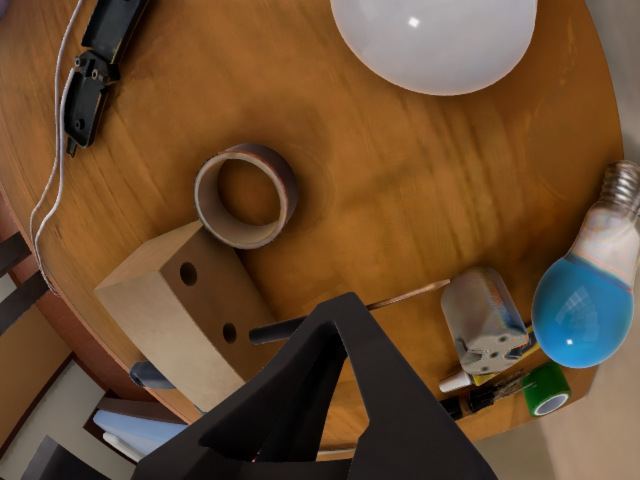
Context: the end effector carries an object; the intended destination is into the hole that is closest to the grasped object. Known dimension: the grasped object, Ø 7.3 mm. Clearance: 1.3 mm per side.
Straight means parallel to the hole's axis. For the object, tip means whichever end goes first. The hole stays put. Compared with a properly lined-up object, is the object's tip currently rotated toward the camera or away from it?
The tip is rotated 12° away from the camera.

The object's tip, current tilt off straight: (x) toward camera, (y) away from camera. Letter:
y

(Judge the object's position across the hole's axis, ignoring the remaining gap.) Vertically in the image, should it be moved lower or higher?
Higher

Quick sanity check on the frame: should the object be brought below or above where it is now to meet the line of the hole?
Above

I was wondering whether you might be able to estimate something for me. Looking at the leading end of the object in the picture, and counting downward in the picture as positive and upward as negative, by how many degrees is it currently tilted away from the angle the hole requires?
+4°

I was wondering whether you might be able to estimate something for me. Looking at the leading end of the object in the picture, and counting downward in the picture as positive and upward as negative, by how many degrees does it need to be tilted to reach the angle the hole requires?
-4°

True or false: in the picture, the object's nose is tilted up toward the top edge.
False

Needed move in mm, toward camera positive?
-2 mm

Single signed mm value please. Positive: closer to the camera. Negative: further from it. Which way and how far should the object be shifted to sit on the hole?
-2
